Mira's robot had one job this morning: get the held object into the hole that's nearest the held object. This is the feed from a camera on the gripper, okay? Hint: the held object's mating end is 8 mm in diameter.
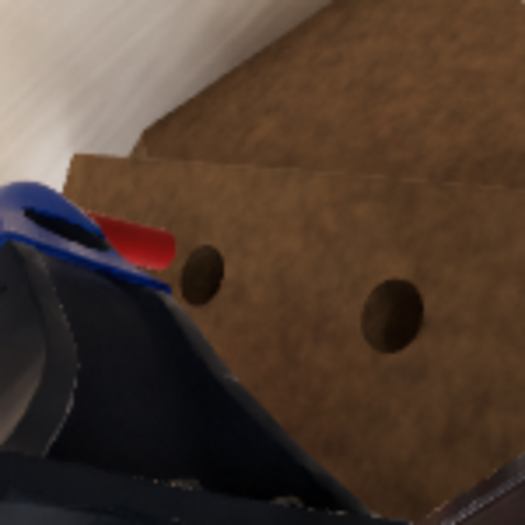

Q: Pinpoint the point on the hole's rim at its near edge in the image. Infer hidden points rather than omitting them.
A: (222, 282)

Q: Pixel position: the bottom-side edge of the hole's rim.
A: (192, 305)

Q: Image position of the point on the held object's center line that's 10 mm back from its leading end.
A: (131, 243)

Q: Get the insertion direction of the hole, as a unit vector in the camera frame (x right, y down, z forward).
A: [0.75, 0.26, 0.60]

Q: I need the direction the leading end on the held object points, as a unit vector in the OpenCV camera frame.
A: [0.76, 0.19, 0.62]

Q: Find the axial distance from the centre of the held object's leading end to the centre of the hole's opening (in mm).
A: 11.6 mm

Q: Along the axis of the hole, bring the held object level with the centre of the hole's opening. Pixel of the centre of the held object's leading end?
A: (211, 265)

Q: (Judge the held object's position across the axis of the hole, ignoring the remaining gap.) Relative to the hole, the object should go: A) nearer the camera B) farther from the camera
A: B

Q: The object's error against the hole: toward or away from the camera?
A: Toward

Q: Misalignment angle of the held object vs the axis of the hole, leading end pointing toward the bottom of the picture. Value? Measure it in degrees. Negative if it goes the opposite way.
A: -4
